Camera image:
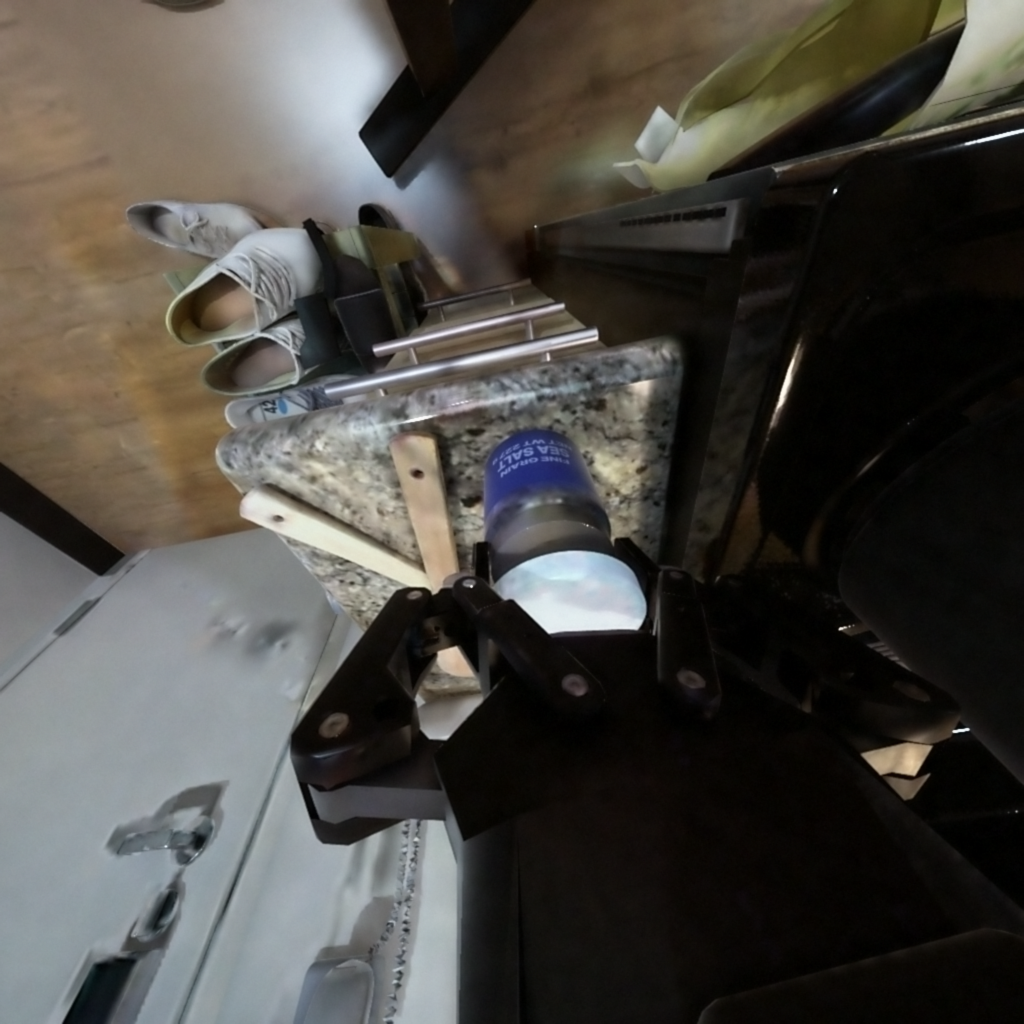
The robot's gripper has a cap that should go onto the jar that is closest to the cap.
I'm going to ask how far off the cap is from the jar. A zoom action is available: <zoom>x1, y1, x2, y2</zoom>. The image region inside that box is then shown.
<zoom>410, 480, 640, 710</zoom>
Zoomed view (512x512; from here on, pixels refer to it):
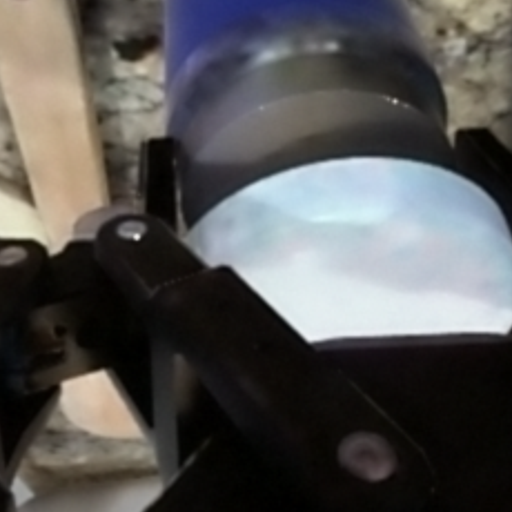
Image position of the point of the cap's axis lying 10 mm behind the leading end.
(347, 319)
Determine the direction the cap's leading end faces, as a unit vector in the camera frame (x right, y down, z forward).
[-0.07, -0.64, 0.76]
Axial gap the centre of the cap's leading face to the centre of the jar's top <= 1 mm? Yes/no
No
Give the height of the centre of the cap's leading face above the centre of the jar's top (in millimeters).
16
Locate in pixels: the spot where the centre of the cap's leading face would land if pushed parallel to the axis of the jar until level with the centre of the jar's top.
(323, 208)
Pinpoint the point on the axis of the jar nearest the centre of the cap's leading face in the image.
(333, 262)
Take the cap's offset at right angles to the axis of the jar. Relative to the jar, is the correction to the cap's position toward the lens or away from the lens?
Toward the lens
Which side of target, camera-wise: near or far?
Far.
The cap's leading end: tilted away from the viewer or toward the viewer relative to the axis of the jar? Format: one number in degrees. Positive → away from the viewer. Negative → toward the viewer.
-1
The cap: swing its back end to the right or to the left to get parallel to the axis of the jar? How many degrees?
0 degrees
